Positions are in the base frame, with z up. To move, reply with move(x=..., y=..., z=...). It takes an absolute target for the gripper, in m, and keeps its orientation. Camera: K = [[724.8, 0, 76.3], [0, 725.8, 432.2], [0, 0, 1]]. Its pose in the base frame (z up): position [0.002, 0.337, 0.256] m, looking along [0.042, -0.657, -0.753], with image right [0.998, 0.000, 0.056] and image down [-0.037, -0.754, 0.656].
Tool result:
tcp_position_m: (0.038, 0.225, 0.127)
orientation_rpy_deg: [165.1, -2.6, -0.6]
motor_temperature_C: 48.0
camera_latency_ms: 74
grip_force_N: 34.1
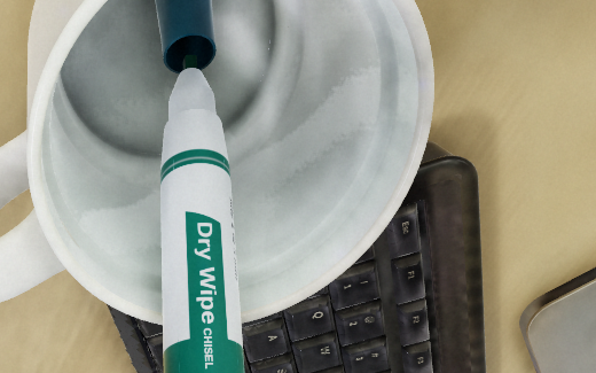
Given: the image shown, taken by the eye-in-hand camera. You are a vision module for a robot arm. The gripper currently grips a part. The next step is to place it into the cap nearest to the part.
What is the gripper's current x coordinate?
0.038
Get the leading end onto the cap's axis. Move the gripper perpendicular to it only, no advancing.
move(x=0.038, y=0.225, z=0.127)
